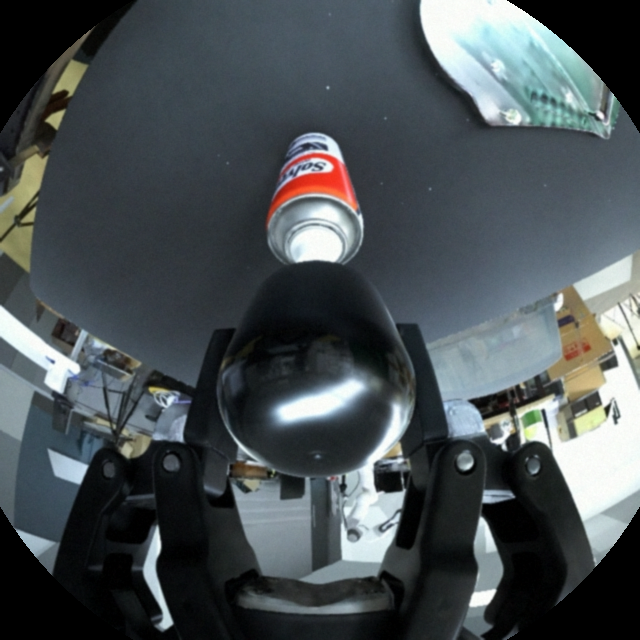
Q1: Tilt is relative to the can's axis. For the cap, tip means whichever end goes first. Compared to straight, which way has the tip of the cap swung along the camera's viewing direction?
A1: Away from the camera

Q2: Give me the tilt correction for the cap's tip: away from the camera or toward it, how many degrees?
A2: Toward the camera, 24.8°

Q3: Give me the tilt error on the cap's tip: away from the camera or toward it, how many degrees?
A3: Away from the camera, 24.8°
